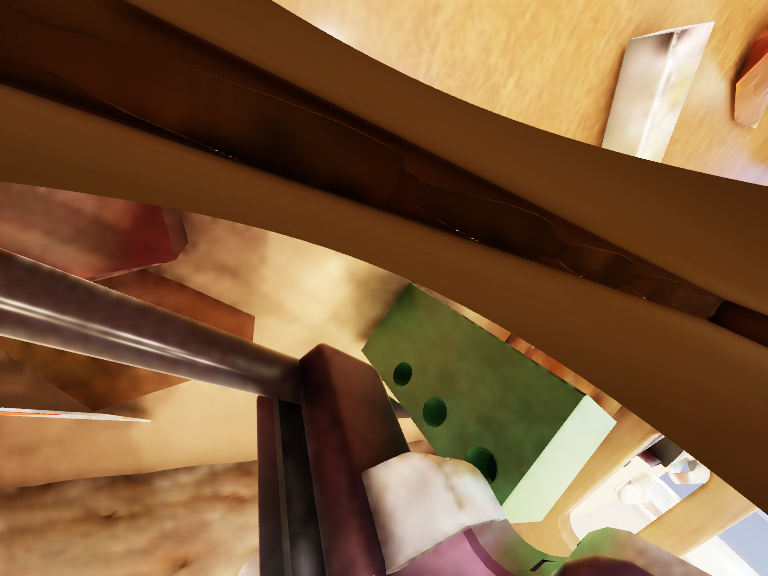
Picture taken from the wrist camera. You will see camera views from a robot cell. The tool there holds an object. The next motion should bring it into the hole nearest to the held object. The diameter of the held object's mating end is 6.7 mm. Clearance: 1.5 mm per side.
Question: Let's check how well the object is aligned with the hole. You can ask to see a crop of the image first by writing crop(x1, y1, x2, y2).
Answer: crop(370, 370, 470, 470)
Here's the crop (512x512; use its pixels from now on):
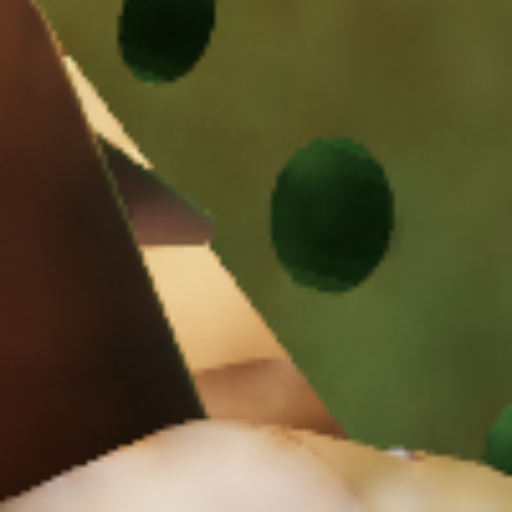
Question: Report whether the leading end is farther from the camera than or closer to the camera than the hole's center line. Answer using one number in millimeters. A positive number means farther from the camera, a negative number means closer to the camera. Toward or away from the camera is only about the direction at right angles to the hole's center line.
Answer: +3
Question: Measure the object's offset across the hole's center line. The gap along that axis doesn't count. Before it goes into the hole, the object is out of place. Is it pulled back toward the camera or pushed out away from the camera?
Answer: Pushed out
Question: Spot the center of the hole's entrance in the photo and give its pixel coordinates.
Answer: [329, 213]
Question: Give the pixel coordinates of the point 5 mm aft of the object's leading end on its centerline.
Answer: [161, 215]
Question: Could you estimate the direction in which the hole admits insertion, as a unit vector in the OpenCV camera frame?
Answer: [0.67, 0.45, 0.59]
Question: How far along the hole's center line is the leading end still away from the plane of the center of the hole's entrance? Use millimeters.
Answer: 9 mm
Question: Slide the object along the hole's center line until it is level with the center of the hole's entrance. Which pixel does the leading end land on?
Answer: [285, 254]
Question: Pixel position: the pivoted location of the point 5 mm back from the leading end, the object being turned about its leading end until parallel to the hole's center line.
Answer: [153, 212]
